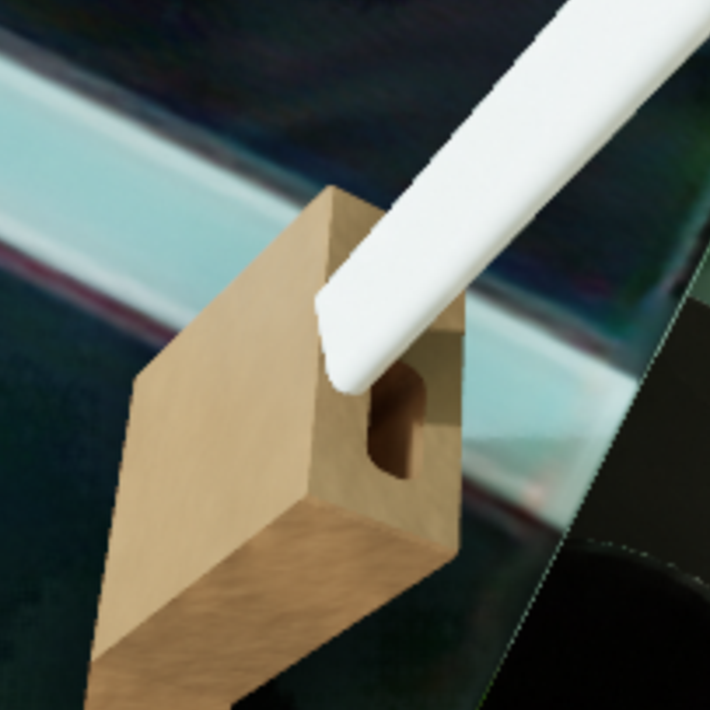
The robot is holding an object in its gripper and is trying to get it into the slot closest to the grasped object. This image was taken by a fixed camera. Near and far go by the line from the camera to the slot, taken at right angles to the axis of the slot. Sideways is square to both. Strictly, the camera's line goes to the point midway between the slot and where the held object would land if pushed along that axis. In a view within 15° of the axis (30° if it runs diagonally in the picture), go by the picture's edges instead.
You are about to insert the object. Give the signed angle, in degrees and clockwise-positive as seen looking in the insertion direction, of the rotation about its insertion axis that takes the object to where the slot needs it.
+14°
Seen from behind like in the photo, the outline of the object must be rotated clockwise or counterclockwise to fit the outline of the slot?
clockwise
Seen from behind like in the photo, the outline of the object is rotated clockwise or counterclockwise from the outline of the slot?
counterclockwise
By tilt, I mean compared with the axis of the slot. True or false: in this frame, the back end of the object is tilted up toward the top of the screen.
True
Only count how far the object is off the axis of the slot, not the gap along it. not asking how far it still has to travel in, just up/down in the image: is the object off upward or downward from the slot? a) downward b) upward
b
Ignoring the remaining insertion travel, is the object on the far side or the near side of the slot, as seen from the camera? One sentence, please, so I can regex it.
It is on the near side.
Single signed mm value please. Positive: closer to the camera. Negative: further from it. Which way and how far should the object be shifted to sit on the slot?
-1.9
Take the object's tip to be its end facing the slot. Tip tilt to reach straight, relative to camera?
3° toward the camera.
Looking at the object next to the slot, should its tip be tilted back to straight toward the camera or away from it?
Its tip should be tilted back toward the camera.
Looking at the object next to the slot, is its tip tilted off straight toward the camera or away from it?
Its tip is tilted off away from the camera.
